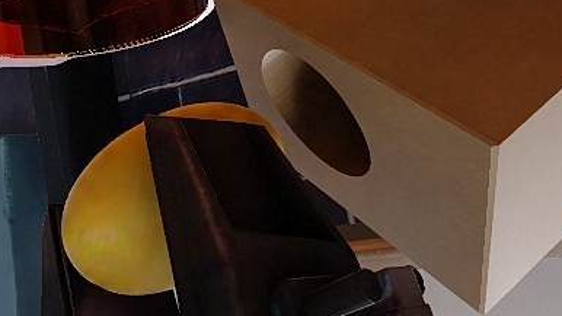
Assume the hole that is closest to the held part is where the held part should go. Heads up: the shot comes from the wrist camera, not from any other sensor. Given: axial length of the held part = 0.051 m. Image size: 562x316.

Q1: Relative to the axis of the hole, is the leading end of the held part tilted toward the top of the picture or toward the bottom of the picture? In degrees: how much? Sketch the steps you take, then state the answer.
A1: Leading end at (272, 132)
50 mm back along its center line: (76, 259)
If it were straight, that would be at (90, 278)
The difference has a component of 22.5 px toward the top of the picture
At about 4.96 px/mm, that's 22.5 / 4.96 = 4.5 mm
Its tail end leans asin(4.5 / 50) = 5° that way, so its leading end points toward the bottom of the picture
Answer: down, 5 degrees
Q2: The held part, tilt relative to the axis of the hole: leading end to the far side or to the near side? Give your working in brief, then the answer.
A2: If it were straight, the held part would be seen about 72° from end-on
It's seen about 68° from end-on
Its tail end leans 72 - 68 = 4° to the near side, so its leading end points to the far side
Answer: far side
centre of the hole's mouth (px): (313, 115)
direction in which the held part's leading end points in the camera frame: [0.81, -0.51, 0.29]
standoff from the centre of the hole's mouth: 10.1 mm
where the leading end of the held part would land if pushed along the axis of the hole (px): (305, 106)
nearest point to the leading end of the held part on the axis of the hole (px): (280, 141)
